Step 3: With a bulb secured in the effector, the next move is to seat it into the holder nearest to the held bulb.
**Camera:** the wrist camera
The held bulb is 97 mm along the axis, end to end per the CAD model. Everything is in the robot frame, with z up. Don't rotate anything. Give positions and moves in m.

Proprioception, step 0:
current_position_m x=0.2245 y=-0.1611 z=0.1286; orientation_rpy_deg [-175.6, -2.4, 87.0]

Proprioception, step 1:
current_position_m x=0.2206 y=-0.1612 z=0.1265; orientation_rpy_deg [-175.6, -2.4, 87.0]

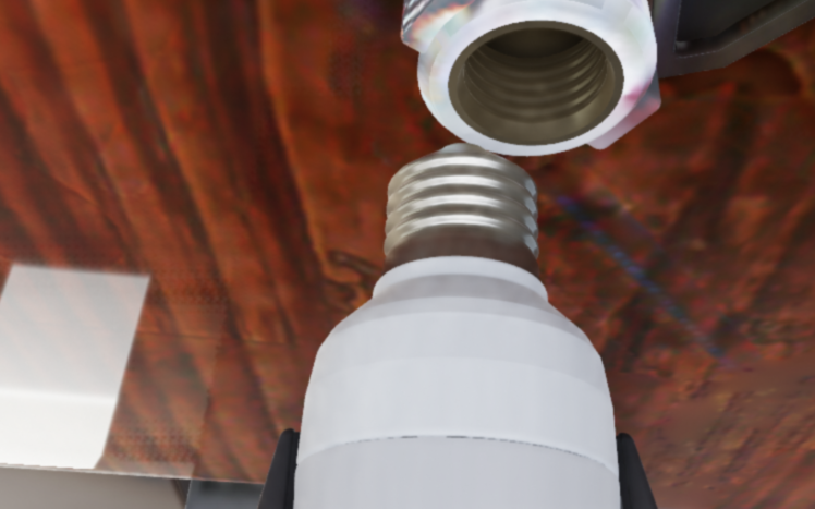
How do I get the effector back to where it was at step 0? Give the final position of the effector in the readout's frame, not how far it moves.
x=0.2245 y=-0.1611 z=0.1286
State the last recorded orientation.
[-175.6, -2.4, 87.0]
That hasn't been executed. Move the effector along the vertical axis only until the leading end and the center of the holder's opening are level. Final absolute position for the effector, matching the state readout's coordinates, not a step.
x=0.2206 y=-0.1612 z=0.1089
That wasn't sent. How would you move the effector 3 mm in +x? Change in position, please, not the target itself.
x=0.0030 y=0.0000 z=0.0000
